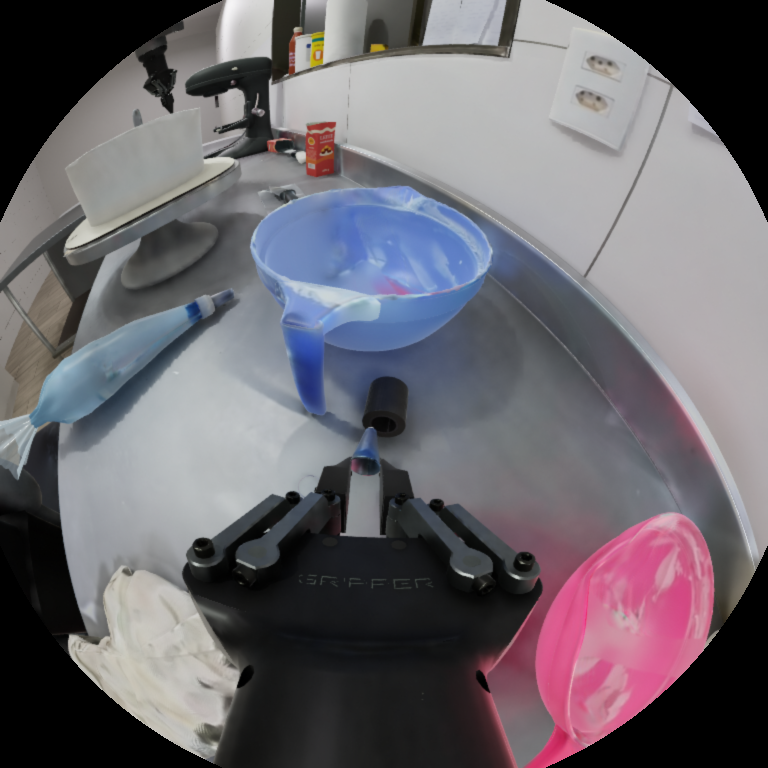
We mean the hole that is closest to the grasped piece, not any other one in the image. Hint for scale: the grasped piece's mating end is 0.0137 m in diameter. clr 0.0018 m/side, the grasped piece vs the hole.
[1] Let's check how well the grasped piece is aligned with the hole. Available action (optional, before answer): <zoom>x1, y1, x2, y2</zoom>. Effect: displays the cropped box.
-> <zoom>290, 350, 420, 480</zoom>
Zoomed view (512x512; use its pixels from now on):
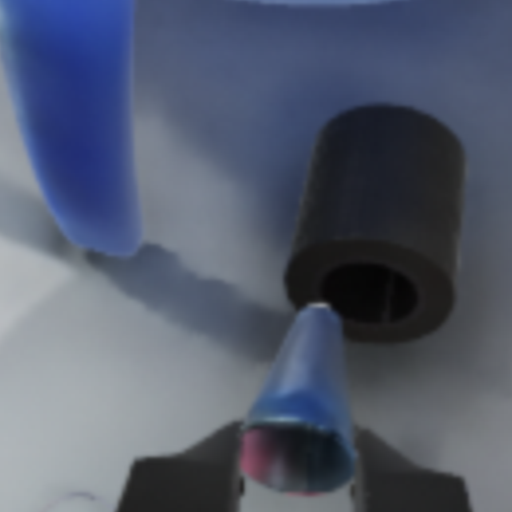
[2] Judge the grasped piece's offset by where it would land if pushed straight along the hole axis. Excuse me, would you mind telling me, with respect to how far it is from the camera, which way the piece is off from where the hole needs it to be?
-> Too near the camera
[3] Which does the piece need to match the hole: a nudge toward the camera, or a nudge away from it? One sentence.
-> It needs a nudge away from the camera.
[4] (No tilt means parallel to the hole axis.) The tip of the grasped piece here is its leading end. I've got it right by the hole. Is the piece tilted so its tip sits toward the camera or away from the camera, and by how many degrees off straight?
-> Tip away from the camera, 8°
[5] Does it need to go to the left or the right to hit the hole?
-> right
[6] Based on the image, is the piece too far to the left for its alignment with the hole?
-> Yes
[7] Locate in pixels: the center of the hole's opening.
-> (369, 294)
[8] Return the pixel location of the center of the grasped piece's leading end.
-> (321, 311)
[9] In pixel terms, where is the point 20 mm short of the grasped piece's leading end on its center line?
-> (304, 404)
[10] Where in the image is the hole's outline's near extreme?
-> (375, 263)
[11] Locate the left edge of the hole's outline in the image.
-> (320, 285)
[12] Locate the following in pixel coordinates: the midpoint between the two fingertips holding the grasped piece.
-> (295, 438)
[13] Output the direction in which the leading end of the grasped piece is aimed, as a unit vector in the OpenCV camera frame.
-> [0.10, -0.59, 0.80]
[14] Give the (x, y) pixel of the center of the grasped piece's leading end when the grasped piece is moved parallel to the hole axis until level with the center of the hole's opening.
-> (330, 262)
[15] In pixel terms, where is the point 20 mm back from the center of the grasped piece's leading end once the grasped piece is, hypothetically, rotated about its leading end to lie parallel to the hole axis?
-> (302, 413)
